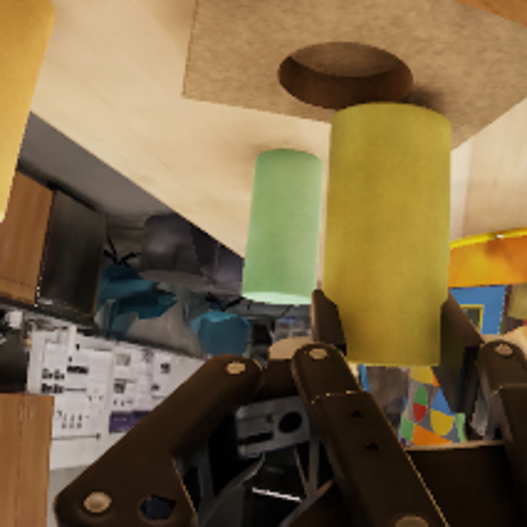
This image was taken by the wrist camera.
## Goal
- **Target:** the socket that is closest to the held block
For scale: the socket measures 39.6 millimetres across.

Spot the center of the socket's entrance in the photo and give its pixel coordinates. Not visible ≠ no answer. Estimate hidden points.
[345, 80]

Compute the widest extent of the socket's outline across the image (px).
135 px

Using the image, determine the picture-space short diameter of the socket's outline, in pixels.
69 px

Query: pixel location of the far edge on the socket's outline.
[346, 111]

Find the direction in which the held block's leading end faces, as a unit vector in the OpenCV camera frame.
[0.07, -1.00, 0.06]

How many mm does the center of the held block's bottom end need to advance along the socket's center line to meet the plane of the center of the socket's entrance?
4.9 mm

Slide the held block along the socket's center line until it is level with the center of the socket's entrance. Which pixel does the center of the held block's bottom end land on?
[391, 109]

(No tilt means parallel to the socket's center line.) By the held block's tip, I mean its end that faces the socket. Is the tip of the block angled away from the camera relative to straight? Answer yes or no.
no

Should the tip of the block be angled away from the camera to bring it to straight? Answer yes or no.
yes

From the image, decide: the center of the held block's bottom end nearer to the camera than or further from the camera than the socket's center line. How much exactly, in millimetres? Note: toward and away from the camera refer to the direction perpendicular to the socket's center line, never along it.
further, 17.1 mm

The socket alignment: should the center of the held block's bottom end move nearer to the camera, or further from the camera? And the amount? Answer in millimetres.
nearer, 17.1 mm
